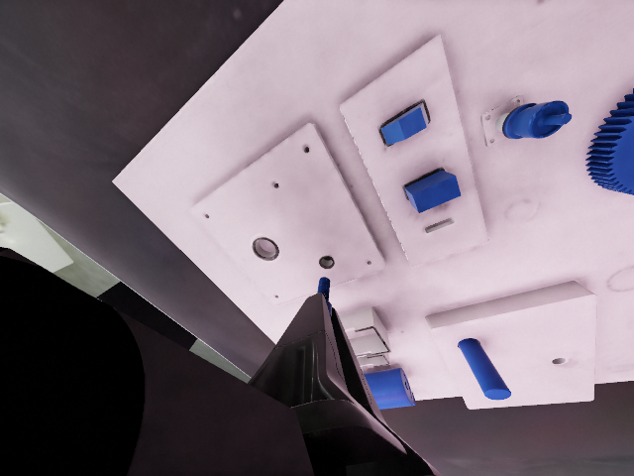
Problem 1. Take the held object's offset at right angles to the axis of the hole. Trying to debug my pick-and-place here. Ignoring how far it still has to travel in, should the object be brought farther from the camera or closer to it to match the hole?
Closer
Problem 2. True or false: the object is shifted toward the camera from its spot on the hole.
False
